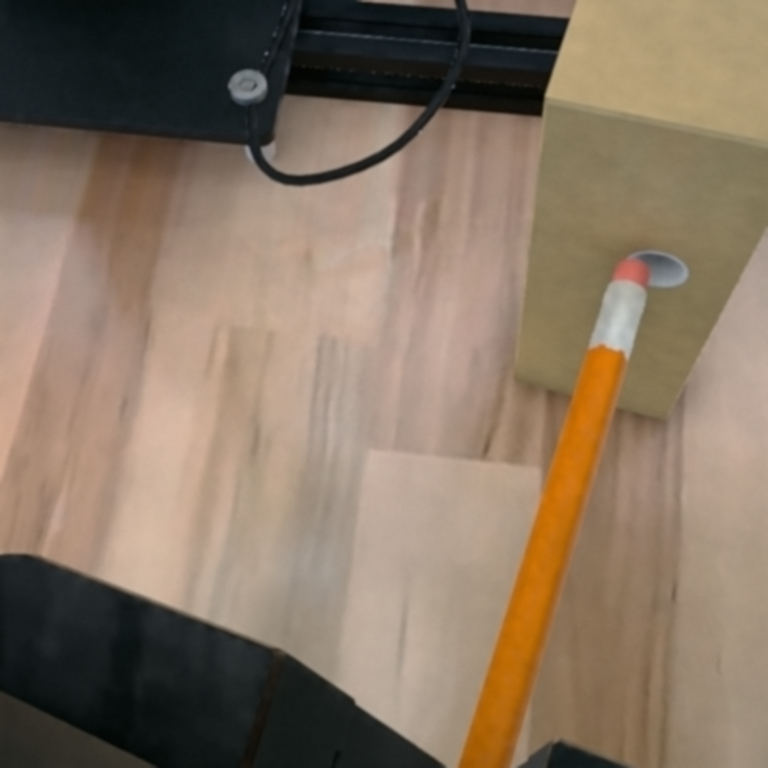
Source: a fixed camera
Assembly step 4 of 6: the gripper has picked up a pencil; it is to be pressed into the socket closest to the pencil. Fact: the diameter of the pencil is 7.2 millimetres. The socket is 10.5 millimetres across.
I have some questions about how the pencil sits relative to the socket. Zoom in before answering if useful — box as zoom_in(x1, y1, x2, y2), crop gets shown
zoom_in(458, 130, 768, 440)
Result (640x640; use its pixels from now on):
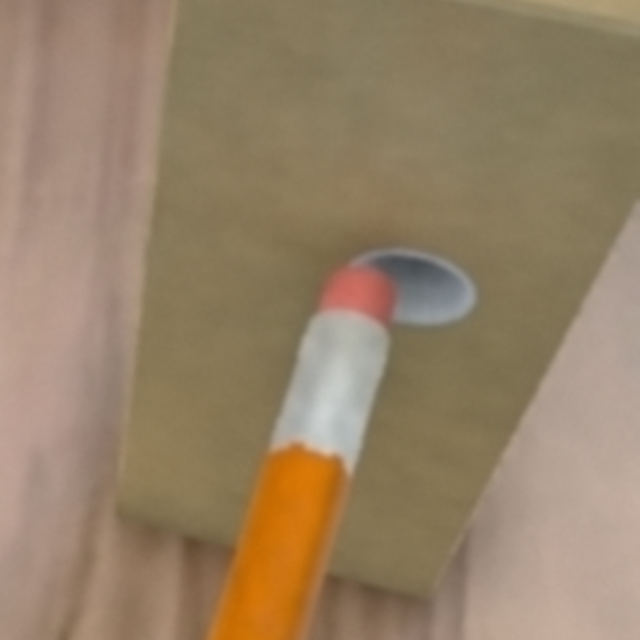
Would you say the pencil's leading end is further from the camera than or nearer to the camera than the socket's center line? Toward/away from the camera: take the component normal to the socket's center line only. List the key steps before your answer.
Leading end at [364, 282], socket at [408, 288]
Gap along the axis ≈ 3.5 mm
Pushed straight in, it lands at [372, 249]
Its miss has a component of 30.9 px nearer to the camera
Scale that way ≈ 6.22 px/mm
Offset = 30.9 / 6.22 = 5.0 mm
Answer: nearer
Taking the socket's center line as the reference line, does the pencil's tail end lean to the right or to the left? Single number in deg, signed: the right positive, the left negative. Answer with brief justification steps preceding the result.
Leading end at [364, 282]
30 mm back along its center line: [275, 578]
If it were straight, that would be at [285, 586]
The difference has a component of 11.5 px to the left
At about 12.55 px/mm, that's 11.5 / 12.55 = 0.9 mm
Its tail end leans asin(0.9 / 30) = 2° that way, so its leading end points to the right
Answer: -2
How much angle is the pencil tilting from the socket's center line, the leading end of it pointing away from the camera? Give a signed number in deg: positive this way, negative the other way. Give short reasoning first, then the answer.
If it were straight, the pencil would be seen about 58° from end-on
It's seen about 55° from end-on
Its tail end leans 58 - 55 = 3° nearer to the camera, so its leading end points further from the camera
Answer: 3
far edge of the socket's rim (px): [400, 318]
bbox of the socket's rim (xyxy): [349, 254, 468, 320]
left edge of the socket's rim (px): [349, 276]
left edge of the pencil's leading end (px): [329, 274]
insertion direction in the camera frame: [0.31, -0.88, 0.36]
